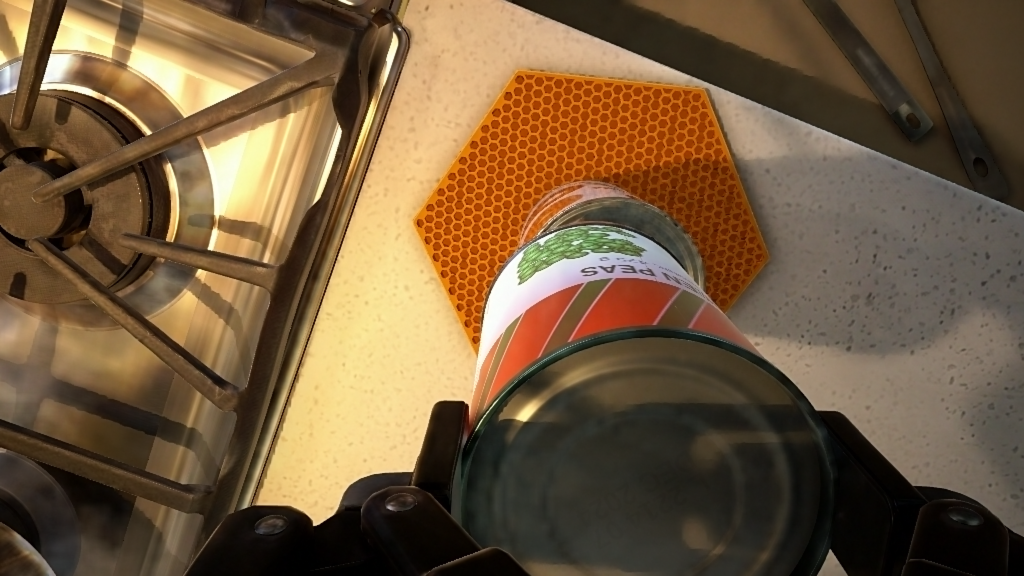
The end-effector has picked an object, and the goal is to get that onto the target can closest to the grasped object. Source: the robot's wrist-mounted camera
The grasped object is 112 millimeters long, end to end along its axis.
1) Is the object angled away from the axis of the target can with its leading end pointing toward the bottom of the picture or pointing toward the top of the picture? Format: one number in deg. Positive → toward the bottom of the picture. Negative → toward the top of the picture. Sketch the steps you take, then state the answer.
Leading end at [590, 329]
50 mm back along its center line: [607, 387]
If it were straight, that would be at [607, 376]
The difference has a component of 11.0 px toward the bottom of the picture
At about 3.46 px/mm, that's 11.0 / 3.46 = 3.2 mm
Its back end leans asin(3.2 / 50) = 4° that way, so its leading end points toward the top of the picture
Answer: -4
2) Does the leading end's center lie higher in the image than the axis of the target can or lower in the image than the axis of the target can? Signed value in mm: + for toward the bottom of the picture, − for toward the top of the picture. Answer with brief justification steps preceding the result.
Leading end at [590, 329], target can at [611, 291]
Gap along the axis ≈ 36.9 mm
Pushed straight on, it lands at [582, 305]
Its miss has a component of 13.3 px toward the bottom of the picture
Scale that way ≈ 2.5 px/mm
Offset = 13.3 / 2.5 = 5.3 mm
Answer: 5.3
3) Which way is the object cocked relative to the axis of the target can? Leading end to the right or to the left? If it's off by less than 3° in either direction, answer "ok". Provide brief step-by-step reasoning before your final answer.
Leading end at [590, 329]
50 mm back along its center line: [607, 387]
If it were straight, that would be at [607, 376]
The difference has a component of 1.2 px to the right
At about 3.63 px/mm, that's 1.2 / 3.63 = 0.3 mm
Its back end leans asin(0.3 / 50) = 0° that way
Answer: ok
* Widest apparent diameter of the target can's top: 190 px
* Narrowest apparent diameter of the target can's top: 183 px
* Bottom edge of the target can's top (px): [608, 382]
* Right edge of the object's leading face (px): [700, 329]
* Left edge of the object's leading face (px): [480, 329]
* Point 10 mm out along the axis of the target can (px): [614, 297]
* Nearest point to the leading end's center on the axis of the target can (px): [624, 314]
